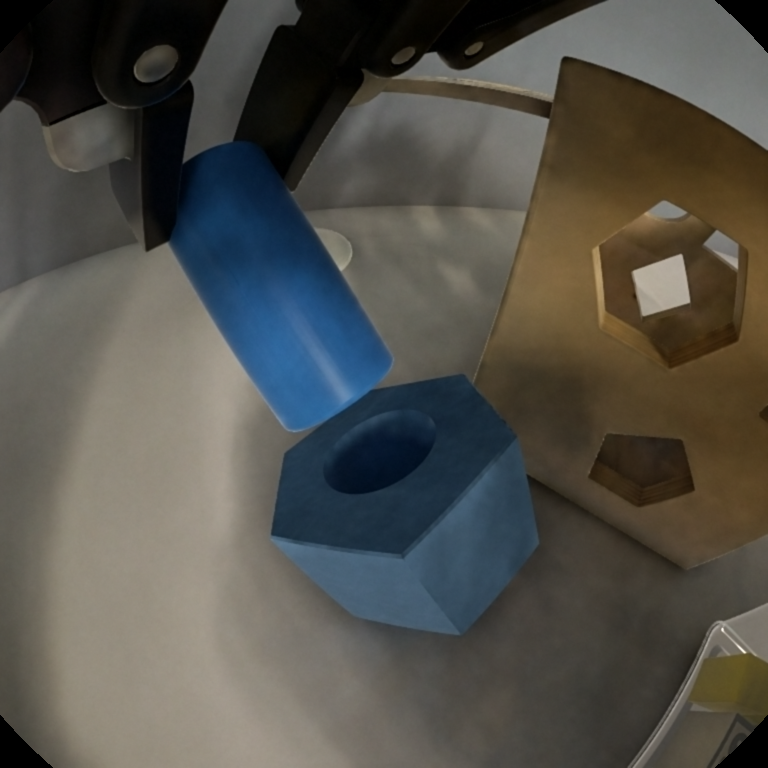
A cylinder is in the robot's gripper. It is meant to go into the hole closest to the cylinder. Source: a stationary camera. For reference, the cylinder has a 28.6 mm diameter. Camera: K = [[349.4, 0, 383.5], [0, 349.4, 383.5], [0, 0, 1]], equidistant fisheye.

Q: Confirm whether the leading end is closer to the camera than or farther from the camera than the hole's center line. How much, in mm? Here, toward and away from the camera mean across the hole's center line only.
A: 1.7 mm farther

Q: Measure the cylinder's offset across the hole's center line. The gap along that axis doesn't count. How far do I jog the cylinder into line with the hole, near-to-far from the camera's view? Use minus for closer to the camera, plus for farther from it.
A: -1.7 mm

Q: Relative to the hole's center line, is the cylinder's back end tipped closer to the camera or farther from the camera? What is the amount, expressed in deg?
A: 11° farther

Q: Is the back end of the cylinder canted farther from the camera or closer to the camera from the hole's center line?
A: farther

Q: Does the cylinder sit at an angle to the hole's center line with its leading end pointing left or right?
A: right

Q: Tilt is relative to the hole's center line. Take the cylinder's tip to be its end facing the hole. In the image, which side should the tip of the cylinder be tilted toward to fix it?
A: Left

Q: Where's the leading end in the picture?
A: (340, 394)

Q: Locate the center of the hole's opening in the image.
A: (377, 447)

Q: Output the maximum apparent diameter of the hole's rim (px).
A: 123

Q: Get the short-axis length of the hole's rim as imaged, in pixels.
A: 69

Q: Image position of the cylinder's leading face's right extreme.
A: (394, 359)

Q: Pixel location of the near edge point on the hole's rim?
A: (397, 481)

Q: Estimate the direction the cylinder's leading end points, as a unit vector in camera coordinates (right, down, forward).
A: [0.51, 0.82, 0.25]

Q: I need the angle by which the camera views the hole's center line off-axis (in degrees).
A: 56

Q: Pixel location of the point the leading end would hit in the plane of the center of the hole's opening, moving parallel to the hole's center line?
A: (370, 447)

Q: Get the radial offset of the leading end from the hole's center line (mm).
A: 2.3
